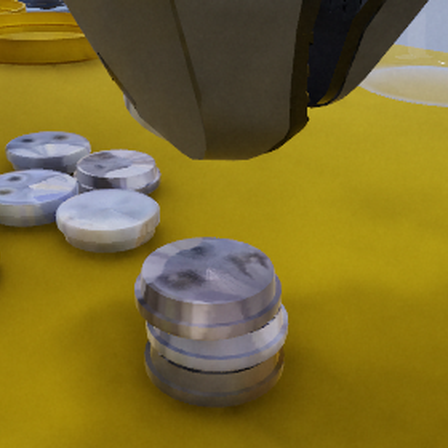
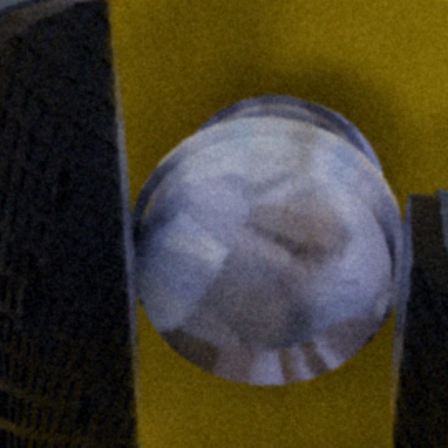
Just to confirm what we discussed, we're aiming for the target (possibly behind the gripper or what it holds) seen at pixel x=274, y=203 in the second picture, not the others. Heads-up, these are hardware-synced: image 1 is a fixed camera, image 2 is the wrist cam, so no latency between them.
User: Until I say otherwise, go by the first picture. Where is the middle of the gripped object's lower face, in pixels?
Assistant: [210, 105]
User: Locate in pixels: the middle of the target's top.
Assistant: [208, 267]
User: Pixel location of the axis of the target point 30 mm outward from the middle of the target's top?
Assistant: [209, 93]
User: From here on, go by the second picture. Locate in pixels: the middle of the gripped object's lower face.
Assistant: [268, 244]
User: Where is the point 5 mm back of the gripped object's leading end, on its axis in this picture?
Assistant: [263, 268]
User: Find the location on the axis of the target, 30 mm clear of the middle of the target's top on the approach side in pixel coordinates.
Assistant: [264, 247]
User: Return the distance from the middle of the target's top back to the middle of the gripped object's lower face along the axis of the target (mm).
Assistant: 28
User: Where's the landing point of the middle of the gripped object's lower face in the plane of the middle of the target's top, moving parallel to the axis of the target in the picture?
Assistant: [276, 204]
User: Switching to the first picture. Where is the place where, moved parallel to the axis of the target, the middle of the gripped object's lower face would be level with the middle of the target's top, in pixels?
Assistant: [209, 267]
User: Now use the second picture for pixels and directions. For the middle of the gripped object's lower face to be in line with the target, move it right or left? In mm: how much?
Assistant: 0 mm
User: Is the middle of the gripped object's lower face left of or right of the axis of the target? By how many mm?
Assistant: 0 mm
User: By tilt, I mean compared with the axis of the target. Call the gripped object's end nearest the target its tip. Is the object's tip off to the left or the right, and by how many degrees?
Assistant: The right, 2.5°
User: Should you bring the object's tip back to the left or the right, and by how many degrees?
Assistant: The left, 2.5°
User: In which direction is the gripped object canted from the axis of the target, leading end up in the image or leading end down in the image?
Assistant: Up
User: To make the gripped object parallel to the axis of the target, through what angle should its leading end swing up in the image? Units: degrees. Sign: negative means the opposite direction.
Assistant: -15.1
